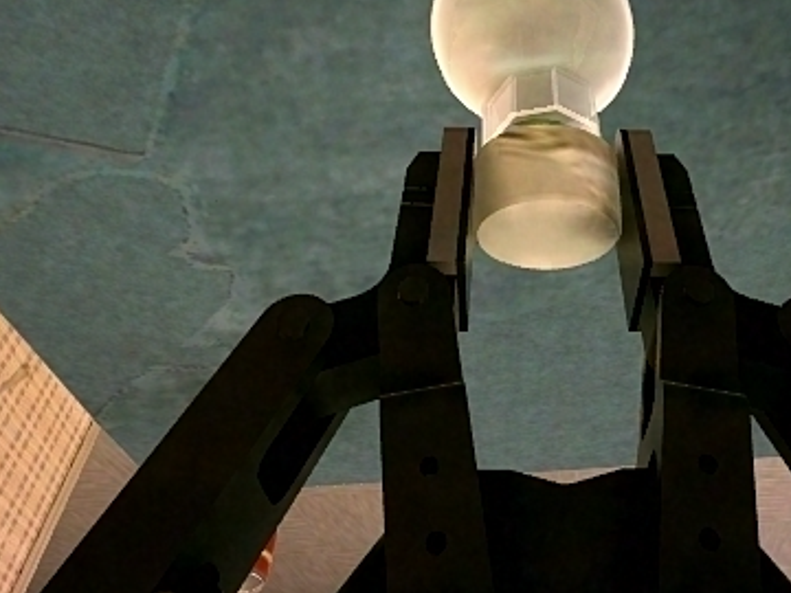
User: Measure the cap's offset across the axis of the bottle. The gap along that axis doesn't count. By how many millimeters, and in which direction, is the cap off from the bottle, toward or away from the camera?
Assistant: 2.9 mm away from the camera
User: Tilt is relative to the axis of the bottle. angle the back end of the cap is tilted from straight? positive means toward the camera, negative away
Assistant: -10.4°
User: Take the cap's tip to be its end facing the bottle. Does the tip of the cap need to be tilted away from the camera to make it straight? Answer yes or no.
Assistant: yes
